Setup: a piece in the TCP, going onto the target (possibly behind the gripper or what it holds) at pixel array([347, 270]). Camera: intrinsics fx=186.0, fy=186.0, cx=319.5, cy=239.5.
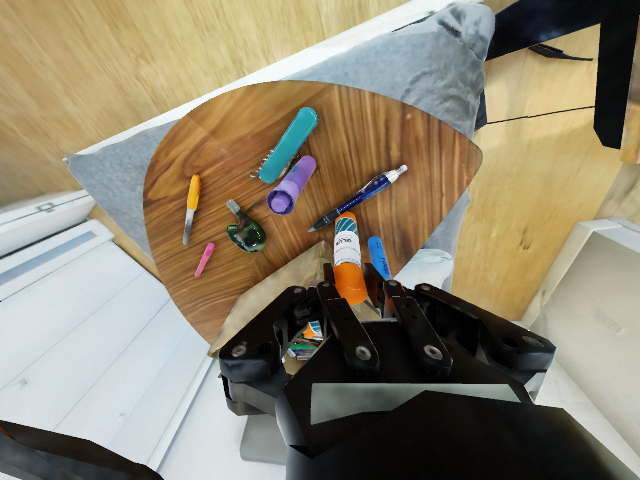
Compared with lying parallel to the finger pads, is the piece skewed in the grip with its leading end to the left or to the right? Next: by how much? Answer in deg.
0°
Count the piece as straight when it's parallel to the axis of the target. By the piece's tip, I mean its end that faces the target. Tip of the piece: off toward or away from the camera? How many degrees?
Toward, 10°
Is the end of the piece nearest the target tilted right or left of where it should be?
left
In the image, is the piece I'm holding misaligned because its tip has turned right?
No
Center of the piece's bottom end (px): (346, 272)
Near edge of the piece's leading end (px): (346, 262)
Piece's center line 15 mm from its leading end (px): (348, 286)
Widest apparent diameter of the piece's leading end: 31 px
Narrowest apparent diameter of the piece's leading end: 18 px
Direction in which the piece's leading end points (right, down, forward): [-0.03, -0.68, 0.73]
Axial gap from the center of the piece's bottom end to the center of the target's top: 4.3 mm
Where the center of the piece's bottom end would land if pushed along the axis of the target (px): (346, 269)
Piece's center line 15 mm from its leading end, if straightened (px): (346, 285)
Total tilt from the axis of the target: 12°
